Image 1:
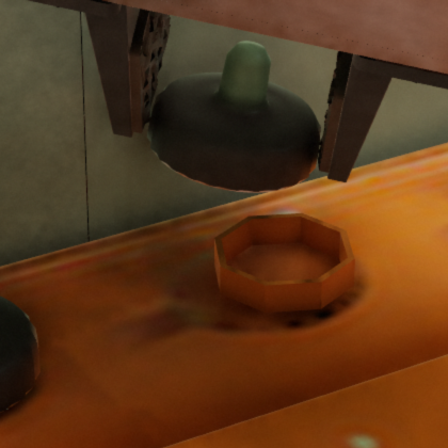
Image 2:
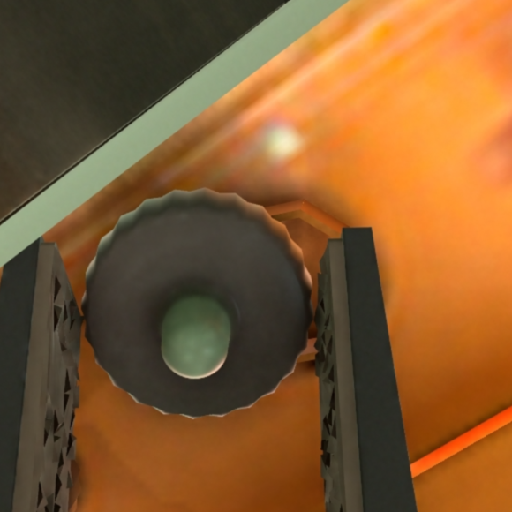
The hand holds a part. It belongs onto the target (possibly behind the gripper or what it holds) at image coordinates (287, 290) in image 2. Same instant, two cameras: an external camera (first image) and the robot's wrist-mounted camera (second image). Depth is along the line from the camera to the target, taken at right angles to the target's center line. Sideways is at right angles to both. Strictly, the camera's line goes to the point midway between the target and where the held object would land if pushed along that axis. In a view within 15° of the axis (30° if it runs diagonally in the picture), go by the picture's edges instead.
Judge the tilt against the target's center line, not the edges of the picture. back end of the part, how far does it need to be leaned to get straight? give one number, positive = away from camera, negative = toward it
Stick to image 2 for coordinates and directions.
+5°
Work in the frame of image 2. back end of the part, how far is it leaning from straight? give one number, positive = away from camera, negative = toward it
-5°
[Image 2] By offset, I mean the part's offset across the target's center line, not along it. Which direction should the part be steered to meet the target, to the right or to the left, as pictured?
It should be steered to the right.
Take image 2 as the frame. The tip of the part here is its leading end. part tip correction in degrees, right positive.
8
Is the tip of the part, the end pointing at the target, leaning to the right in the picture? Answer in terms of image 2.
No
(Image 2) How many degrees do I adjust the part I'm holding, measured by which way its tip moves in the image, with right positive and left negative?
8°
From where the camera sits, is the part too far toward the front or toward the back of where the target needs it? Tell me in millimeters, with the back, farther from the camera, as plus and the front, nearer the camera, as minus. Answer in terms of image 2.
-1.2 mm
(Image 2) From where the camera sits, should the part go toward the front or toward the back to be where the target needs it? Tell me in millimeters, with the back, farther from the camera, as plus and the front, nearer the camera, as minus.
+1.2 mm
